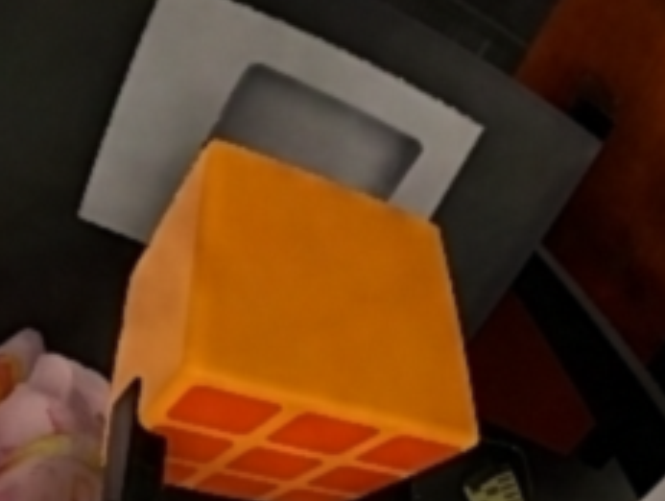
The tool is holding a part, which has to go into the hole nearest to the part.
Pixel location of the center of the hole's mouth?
(292, 178)
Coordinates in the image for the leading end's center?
(274, 247)
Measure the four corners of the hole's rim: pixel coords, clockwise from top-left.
(238, 53), (424, 143), (339, 291), (167, 217)
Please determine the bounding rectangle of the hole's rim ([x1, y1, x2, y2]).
[167, 53, 424, 291]
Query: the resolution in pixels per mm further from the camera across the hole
3.1
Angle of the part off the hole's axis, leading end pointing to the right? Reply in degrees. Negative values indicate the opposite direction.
0.1
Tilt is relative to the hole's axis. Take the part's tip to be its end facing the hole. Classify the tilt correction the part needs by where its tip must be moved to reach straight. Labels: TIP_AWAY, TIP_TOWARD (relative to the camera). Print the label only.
TIP_AWAY
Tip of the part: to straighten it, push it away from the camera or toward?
Away
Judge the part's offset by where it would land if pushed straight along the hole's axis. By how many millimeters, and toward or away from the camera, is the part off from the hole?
6 mm away from the camera.
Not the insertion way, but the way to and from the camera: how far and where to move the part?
6 mm closer to the camera
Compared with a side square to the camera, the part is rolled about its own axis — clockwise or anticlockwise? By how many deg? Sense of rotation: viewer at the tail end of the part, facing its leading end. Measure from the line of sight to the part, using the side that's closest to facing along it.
clockwise, 21.2°
